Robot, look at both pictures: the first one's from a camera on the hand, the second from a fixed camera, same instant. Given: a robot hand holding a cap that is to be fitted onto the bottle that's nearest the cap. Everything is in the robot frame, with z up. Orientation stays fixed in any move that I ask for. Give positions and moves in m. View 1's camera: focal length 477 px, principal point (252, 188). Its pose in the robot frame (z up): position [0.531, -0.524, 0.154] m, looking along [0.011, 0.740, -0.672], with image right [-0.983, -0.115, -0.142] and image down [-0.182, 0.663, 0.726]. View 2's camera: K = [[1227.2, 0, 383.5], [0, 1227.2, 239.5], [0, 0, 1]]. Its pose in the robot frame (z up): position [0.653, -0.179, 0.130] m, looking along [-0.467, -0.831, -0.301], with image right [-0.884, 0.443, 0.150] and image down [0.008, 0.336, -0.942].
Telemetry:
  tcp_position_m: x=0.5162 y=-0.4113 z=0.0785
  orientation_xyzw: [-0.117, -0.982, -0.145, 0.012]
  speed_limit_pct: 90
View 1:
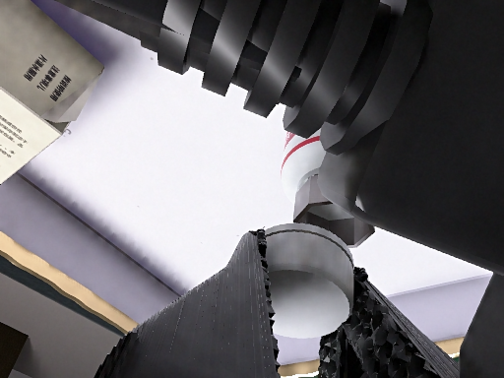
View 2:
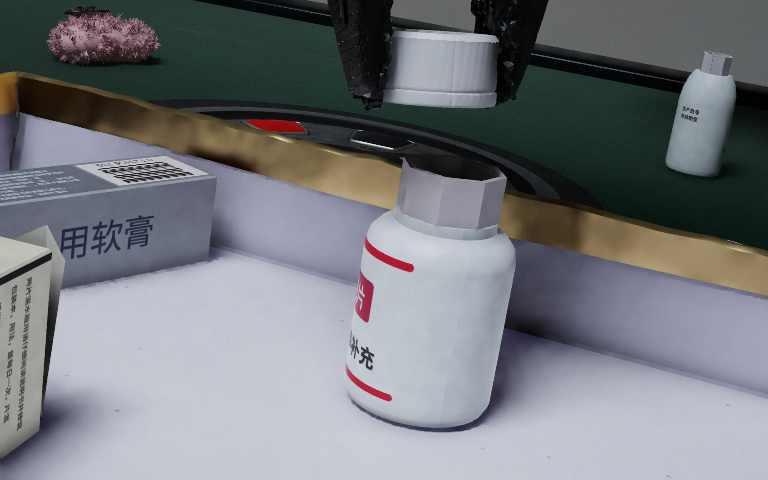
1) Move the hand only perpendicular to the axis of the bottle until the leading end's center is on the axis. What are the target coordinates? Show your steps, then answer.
Now at x=0.5162 y=-0.4113 z=0.0785
Move by x=-0.0094 y=0.0004 z=0.0000
x: 0.5162 - 0.0094 = 0.5068
y: -0.4113 + 0.0004 = -0.4109
z: 0.0785 + 0.0000 = 0.0785
=> x=0.5068 y=-0.4109 z=0.0785
